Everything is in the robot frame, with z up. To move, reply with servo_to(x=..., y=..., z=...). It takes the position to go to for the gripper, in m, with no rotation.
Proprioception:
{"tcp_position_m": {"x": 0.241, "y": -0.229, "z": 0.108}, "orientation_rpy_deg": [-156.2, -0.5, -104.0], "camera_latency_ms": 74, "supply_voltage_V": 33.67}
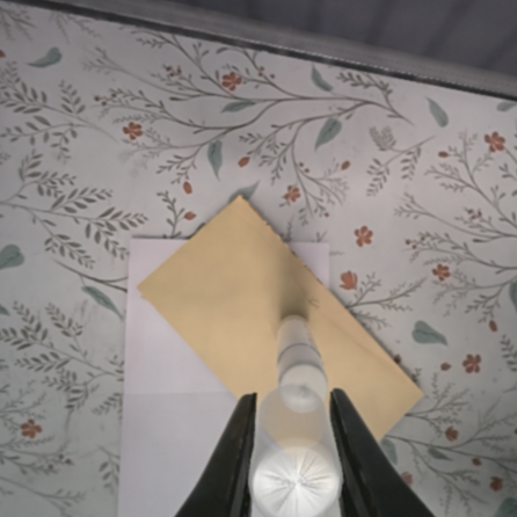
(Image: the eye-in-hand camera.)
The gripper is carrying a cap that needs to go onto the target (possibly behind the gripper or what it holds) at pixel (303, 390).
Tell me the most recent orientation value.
[-156.2, -0.5, -104.0]
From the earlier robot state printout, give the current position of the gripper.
{"x": 0.241, "y": -0.229, "z": 0.108}
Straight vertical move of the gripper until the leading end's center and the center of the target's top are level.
servo_to(x=0.241, y=-0.229, z=0.084)
